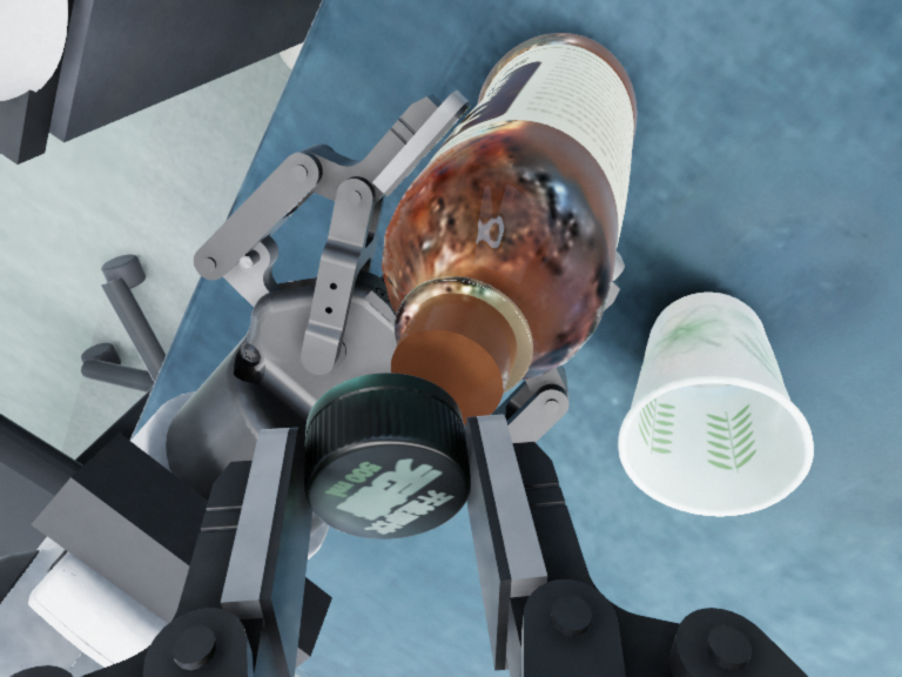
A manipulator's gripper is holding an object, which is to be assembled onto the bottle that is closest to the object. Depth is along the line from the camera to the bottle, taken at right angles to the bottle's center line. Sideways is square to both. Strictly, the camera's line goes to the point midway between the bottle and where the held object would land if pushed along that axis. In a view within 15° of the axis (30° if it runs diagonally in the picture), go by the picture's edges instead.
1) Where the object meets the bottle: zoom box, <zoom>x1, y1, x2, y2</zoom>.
<zoom>230, 250, 570, 590</zoom>
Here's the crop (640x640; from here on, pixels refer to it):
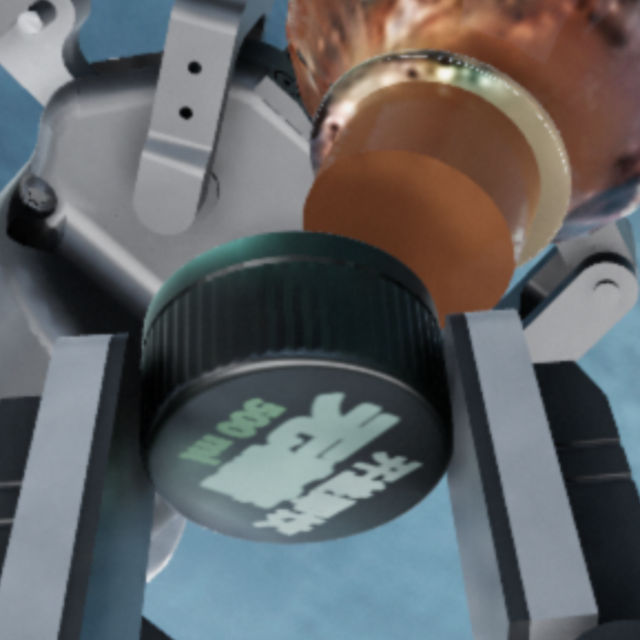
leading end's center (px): [293, 334]
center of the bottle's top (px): [405, 243]
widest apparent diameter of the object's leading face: 295 px
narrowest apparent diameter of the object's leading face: 196 px
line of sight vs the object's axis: 49°
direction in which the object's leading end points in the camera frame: [-0.09, -0.66, 0.75]
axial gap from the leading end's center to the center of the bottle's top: 16.5 mm
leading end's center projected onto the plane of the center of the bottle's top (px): [344, 242]
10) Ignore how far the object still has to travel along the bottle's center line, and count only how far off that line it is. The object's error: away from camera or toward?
Away from the camera.
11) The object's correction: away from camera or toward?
Toward the camera.
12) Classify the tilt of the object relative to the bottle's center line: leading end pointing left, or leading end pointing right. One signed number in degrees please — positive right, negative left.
-23
